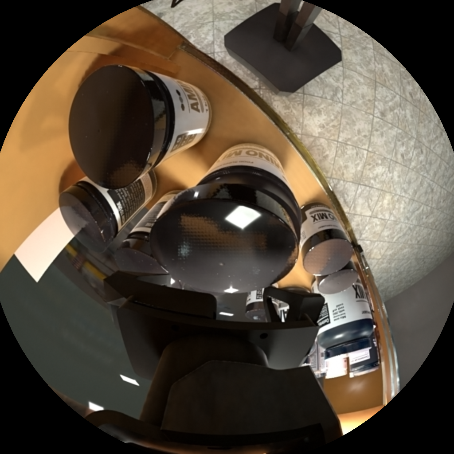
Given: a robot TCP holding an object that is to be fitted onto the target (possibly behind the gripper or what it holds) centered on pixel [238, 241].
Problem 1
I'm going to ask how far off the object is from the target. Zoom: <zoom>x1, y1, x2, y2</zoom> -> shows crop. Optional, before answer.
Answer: <zoom>120, 60, 350, 290</zoom>
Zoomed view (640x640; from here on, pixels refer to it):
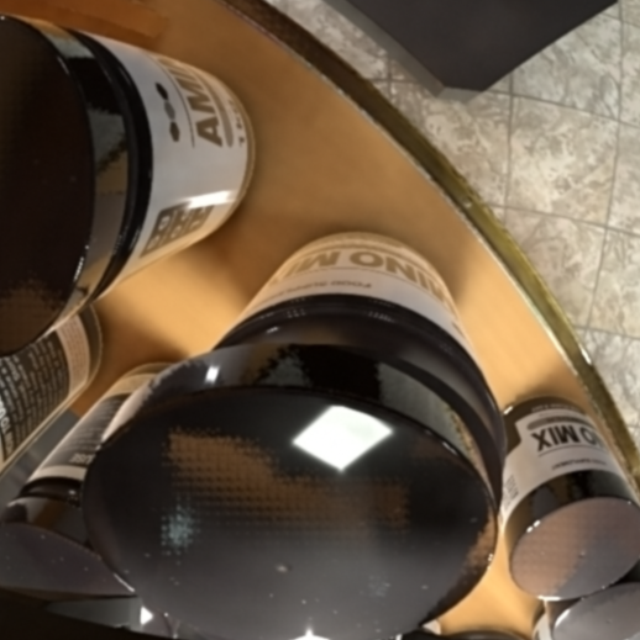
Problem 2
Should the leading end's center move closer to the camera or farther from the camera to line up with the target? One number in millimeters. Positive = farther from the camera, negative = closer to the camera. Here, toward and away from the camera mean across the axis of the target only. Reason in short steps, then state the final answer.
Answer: Leading end at (289, 516), target at (330, 504)
Gap along the axis ≈ 10.2 mm
Pushed straight on, it lands at (294, 495)
Its miss has a component of 1.8 px closer to the camera
Scale that way ≈ 2.18 px/mm
Offset = 1.8 / 2.18 = 0.8 mm
Answer: 0.8
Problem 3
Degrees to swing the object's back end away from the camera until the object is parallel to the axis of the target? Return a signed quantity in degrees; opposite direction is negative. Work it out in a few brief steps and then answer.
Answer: Leading end at (289, 516)
10 mm back along its center line: (286, 541)
If it were straight, that would be at (283, 539)
The difference has a component of 1.8 px farther from the camera
At about 2.16 px/mm, that's 1.8 / 2.16 = 0.8 mm
Its back end leans asin(0.8 / 10) = 5° that way, so its leading end points closer to the camera
Answer: -5
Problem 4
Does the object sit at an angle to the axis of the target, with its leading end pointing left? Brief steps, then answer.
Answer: Leading end at (289, 516)
10 mm back along its center line: (286, 541)
If it were straight, that would be at (283, 539)
The difference has a component of 3.4 px right
At about 3.31 px/mm, that's 3.4 / 3.31 = 1.0 mm
Its back end leans asin(1.0 / 10) = 6° that way, so its leading end points left
Answer: Yes
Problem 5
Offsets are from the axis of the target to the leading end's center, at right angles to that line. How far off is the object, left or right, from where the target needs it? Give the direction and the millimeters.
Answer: 12.4 mm left
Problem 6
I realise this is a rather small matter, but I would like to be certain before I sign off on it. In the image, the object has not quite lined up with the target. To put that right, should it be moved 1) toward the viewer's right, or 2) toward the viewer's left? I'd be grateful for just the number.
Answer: 1
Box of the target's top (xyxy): [168, 344, 503, 603]
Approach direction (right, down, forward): [0.17, -0.61, 0.77]
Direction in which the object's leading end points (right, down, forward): [0.07, -0.69, 0.72]
